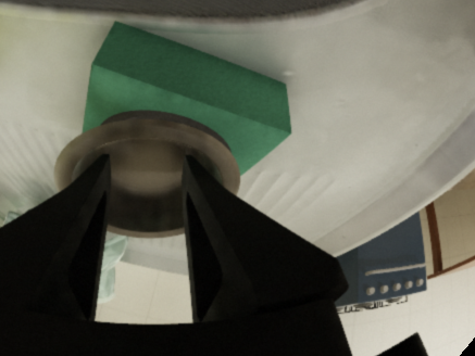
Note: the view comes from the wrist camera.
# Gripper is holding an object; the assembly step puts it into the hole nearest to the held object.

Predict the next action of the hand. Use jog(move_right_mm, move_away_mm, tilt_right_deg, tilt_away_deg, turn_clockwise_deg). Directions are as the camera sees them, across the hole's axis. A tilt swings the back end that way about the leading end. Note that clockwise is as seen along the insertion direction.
jog(5.6, 8.6, -9, 17, 0)
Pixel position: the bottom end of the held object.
(147, 161)
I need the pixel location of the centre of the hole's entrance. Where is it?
(162, 153)
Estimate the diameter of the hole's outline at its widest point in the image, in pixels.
120
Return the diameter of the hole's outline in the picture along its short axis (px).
60
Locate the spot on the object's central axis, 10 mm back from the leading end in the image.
(146, 179)
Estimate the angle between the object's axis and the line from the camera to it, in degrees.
46
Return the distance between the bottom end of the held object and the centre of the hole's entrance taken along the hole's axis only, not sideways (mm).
9.9
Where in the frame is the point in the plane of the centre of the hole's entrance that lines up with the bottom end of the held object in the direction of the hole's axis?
(153, 141)
